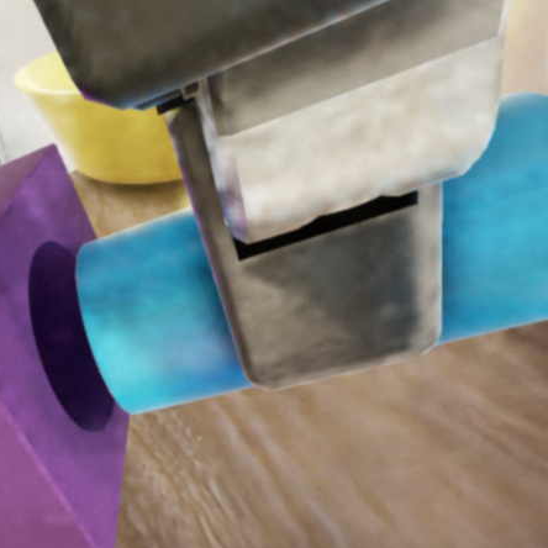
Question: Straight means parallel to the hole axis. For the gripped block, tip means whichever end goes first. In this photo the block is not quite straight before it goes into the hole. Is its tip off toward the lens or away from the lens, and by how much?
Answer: Toward the lens, 4°
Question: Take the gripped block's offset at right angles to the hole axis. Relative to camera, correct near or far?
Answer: Near
